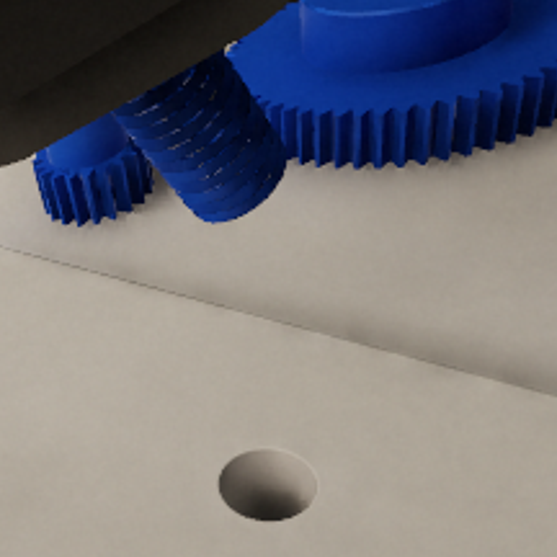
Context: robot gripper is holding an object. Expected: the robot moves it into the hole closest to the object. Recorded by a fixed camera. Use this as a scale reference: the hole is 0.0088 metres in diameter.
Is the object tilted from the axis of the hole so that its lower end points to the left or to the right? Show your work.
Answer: Lower end at (235, 178)
10 mm back along its center line: (173, 93)
If it were straight, that would be at (224, 54)
The difference has a component of 53.8 px to the left
At about 15.37 px/mm, that's 53.8 / 15.37 = 3.5 mm
Its tail end leans asin(3.5 / 10) = 20° that way, so its lower end points to the right
So: right
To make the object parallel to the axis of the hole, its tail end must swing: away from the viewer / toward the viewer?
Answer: away
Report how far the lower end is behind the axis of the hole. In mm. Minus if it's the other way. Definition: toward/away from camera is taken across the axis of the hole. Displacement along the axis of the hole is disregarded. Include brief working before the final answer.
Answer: Lower end at (235, 178), hole at (266, 482)
Gap along the axis ≈ 32.8 mm
Pushed straight in, it lands at (260, 450)
Its miss has a component of 32.9 px away from the viewer
Scale that way ≈ 7.6 px/mm
Offset = 32.9 / 7.6 = 4.3 mm
So: 4.3
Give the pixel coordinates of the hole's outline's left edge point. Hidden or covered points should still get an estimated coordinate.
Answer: (219, 484)
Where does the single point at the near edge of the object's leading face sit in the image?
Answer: (244, 216)
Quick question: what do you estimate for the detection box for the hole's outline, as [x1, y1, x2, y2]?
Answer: [219, 449, 316, 519]
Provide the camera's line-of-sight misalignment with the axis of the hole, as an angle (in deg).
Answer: 38 degrees
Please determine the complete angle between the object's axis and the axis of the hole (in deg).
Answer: 25 degrees
